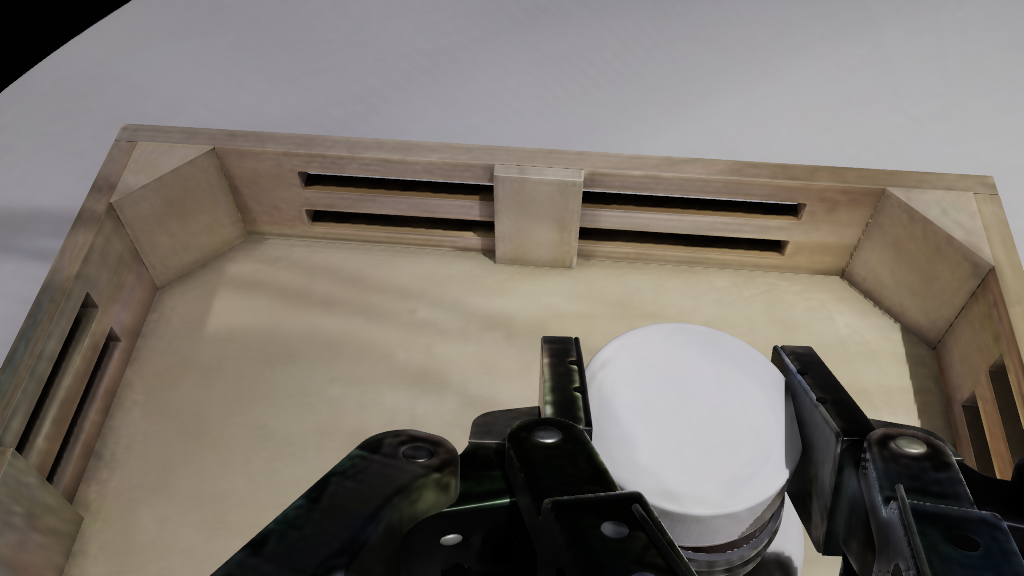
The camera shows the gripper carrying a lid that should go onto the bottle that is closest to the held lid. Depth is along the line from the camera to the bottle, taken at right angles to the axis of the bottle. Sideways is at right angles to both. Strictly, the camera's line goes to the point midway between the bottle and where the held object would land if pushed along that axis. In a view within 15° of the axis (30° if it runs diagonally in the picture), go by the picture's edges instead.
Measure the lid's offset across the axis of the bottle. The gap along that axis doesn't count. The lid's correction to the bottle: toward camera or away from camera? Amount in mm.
Away from camera, 5.6 mm.

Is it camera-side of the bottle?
Yes.

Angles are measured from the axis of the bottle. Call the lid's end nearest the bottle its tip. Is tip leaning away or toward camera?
toward

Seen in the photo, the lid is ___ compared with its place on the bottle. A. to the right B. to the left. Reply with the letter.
B

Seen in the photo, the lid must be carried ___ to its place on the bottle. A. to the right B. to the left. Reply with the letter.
A
